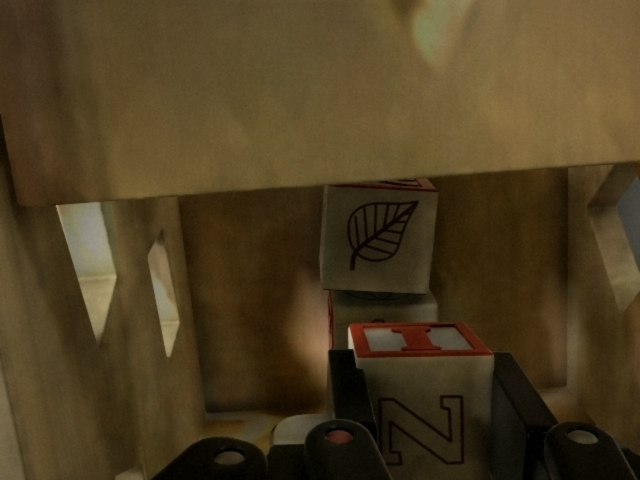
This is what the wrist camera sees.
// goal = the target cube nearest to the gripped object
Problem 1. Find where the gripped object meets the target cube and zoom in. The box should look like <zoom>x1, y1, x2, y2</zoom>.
<zoom>280, 170, 590, 480</zoom>
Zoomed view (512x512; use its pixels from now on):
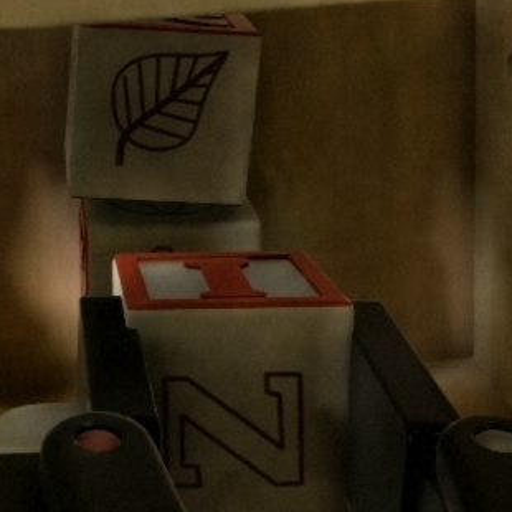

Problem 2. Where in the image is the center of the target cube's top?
(174, 305)

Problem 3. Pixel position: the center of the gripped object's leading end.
(208, 348)

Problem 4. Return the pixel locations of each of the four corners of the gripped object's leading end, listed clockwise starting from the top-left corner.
(112, 252), (305, 248), (302, 443), (113, 446)

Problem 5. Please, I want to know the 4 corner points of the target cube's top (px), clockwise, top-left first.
(83, 226), (264, 220), (261, 382), (87, 388)

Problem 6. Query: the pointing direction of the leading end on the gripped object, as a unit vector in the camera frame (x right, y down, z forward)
[-0.03, -0.13, 0.99]

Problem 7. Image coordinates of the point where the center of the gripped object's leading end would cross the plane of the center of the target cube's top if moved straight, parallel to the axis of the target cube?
(191, 290)

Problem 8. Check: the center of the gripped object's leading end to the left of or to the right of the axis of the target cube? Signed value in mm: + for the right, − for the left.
3.6

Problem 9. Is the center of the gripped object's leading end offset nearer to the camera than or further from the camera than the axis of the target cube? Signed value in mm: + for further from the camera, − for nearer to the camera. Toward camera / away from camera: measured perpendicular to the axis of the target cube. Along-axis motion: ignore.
-2.0

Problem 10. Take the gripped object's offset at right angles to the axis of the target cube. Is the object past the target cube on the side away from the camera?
No

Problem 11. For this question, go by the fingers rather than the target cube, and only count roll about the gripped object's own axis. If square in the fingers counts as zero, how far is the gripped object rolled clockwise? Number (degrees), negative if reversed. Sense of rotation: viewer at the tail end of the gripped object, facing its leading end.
-1.5

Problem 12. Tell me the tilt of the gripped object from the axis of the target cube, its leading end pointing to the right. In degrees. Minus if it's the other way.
-2.5

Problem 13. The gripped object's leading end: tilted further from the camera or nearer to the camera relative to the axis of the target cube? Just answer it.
further
